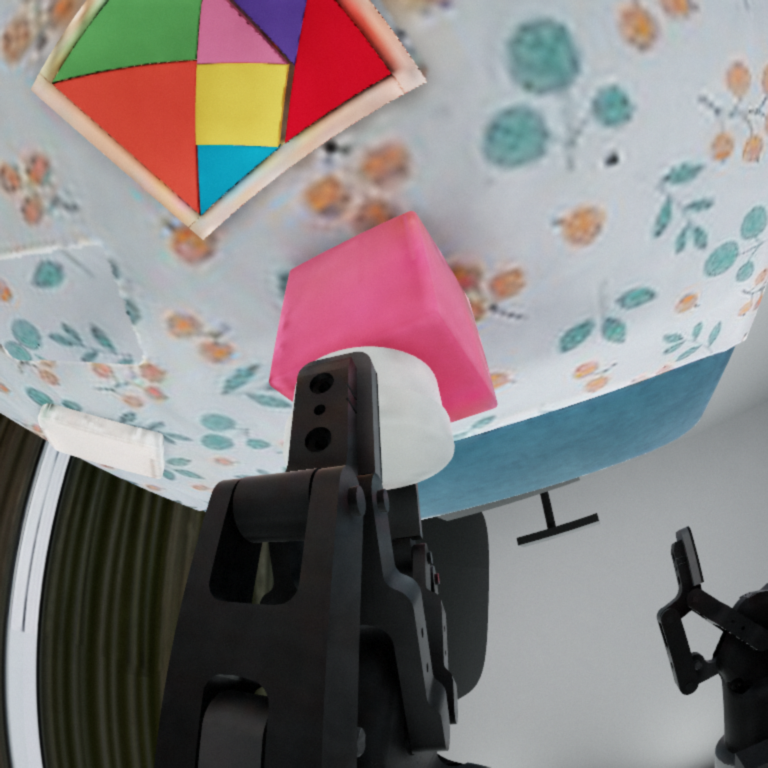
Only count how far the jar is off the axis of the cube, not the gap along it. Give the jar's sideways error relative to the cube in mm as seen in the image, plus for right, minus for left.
-10 mm
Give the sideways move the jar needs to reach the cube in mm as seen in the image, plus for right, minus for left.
+10 mm
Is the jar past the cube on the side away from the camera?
No
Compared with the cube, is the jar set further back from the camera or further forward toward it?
Further forward
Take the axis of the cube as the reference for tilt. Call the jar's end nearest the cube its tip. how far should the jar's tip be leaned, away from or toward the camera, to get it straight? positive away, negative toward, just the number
-2°
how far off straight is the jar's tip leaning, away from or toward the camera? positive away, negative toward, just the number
+2°
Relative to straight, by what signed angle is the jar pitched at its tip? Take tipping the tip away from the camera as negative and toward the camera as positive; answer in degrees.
-2°
